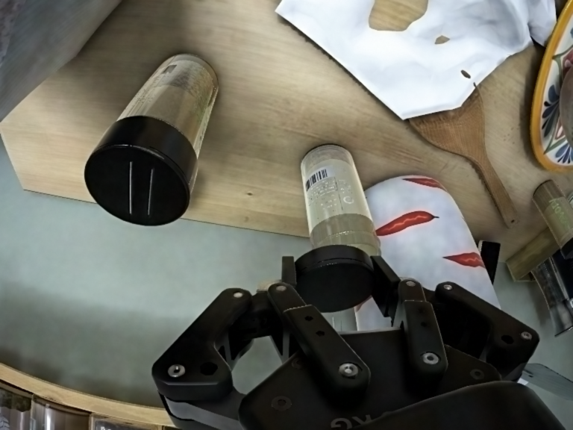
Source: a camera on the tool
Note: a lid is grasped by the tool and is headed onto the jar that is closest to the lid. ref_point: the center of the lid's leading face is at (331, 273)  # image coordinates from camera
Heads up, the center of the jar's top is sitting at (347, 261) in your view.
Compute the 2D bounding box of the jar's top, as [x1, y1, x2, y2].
[313, 242, 380, 277]

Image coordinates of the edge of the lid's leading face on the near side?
(325, 245)

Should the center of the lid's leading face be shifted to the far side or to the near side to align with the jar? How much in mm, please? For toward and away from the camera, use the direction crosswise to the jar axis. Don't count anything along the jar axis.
11 mm to the far side

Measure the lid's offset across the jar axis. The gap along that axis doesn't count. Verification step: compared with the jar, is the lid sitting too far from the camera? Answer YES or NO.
NO

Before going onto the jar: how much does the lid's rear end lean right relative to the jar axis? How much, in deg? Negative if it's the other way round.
+1

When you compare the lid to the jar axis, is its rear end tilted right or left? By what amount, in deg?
1° right

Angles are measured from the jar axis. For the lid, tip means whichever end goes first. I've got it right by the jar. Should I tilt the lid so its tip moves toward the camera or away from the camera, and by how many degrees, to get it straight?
Tip toward the camera, 12°

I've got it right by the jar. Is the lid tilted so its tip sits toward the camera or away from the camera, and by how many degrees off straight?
Tip away from the camera, 12°

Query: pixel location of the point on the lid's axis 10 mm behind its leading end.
(333, 287)

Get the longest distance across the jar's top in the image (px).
68

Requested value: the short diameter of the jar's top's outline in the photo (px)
32

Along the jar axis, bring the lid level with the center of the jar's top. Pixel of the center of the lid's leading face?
(328, 256)

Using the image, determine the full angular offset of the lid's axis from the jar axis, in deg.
12
